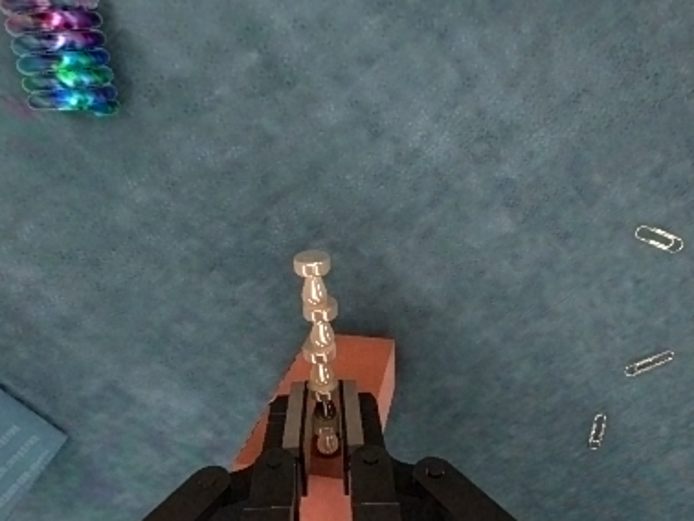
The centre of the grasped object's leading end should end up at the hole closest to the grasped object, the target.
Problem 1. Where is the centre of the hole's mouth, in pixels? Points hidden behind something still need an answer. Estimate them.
[328, 444]
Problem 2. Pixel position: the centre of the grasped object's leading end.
[328, 448]
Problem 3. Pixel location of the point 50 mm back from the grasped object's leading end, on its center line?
[319, 342]
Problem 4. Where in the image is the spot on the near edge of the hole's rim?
[329, 458]
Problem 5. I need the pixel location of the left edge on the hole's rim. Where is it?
[309, 445]
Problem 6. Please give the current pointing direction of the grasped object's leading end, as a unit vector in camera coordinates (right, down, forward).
[0.04, 0.88, 0.48]
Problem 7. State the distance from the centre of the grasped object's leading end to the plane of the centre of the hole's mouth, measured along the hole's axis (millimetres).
0.2 mm
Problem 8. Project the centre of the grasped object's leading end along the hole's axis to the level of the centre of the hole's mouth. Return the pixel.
[328, 449]
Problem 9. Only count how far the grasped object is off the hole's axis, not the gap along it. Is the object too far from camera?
No
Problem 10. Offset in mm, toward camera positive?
2.8 mm
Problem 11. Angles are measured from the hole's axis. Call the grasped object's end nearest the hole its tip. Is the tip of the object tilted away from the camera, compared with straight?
Yes
